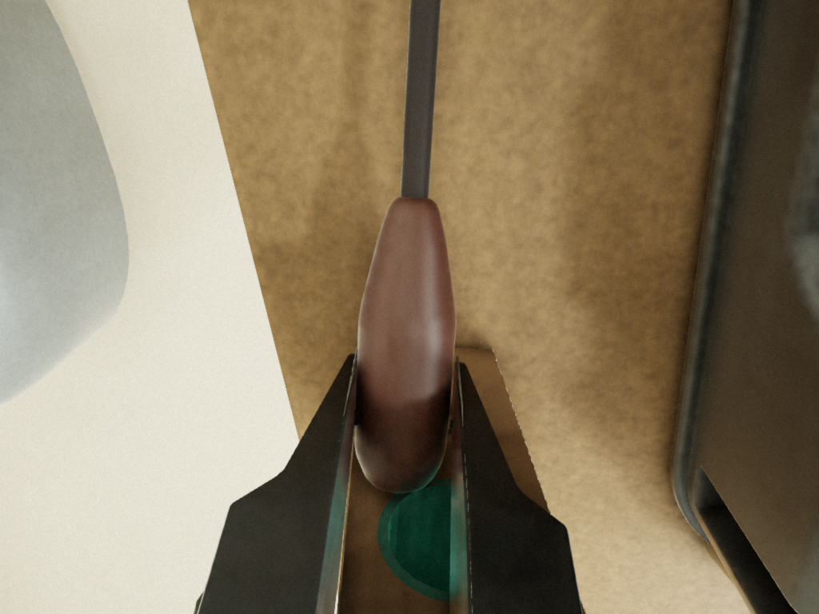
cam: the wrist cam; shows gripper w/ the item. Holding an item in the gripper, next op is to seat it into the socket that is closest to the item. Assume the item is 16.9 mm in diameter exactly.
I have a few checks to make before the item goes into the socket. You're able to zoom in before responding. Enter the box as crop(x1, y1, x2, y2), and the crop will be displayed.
crop(120, 104, 630, 614)
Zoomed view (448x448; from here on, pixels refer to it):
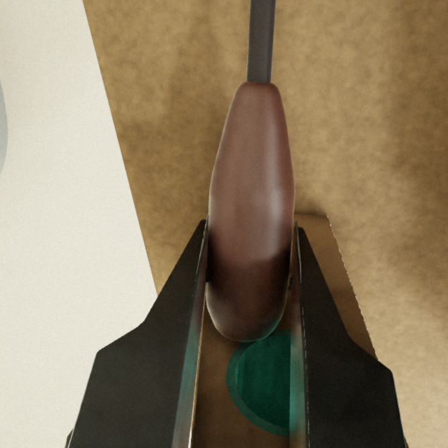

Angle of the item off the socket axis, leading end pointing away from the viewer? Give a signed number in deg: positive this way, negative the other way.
-12

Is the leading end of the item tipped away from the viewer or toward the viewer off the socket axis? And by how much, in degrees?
12° toward

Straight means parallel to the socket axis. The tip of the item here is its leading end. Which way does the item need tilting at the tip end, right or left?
Left

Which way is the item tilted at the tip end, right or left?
Right

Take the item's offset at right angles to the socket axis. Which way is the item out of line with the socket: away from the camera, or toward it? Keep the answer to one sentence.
It is out of line away from the camera.

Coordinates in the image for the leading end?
(244, 328)

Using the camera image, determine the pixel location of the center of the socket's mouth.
(290, 376)

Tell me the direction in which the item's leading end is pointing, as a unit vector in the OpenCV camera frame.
[-0.06, 0.97, 0.25]

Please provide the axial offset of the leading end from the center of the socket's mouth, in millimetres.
2

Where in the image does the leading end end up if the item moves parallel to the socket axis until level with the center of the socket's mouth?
(243, 335)

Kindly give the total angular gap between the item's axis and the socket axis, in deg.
12
